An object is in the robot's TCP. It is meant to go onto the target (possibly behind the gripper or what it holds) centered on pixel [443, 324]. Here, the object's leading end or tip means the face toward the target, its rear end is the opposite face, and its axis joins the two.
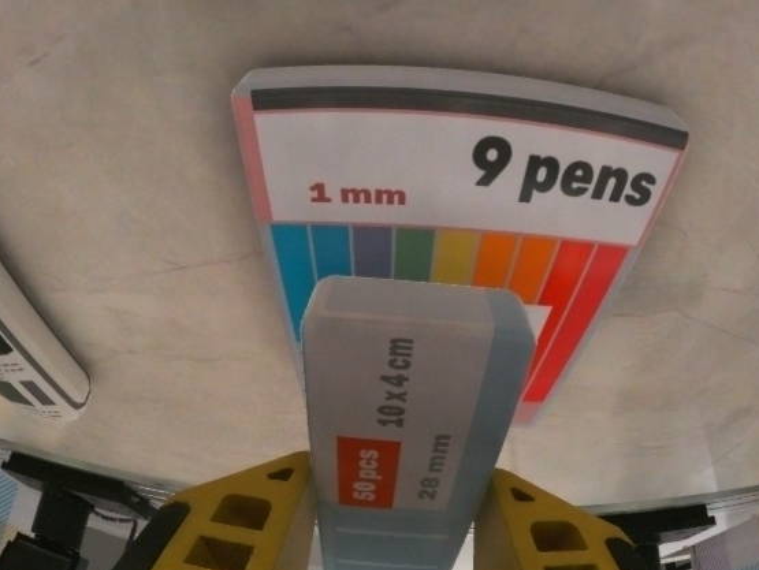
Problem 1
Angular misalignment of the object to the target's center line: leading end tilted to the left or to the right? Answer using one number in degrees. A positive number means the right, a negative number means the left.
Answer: -1
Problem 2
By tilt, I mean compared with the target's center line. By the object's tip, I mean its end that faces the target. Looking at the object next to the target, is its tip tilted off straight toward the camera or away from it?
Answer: Its tip is tilted off away from the camera.
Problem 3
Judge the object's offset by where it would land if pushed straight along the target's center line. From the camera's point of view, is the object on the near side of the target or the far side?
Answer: The far side.
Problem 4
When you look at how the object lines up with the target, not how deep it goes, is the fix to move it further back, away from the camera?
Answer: No
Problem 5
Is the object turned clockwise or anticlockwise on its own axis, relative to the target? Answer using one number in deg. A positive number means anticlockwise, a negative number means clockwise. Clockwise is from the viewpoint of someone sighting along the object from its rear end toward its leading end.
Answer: -2
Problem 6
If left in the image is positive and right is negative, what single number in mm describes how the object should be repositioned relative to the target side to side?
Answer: -11.1 mm
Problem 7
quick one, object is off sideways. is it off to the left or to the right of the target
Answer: to the left
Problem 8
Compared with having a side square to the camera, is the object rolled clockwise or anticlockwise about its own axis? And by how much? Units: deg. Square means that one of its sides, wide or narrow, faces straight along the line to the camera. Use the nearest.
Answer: Clockwise, 3 deg
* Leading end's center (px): (399, 459)
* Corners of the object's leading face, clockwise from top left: (314, 270), (526, 288), (443, 553), (329, 544)
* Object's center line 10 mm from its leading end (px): (397, 493)
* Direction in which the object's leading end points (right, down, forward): [0.06, -0.57, 0.82]
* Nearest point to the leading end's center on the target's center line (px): (445, 456)
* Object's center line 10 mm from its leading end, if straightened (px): (397, 498)
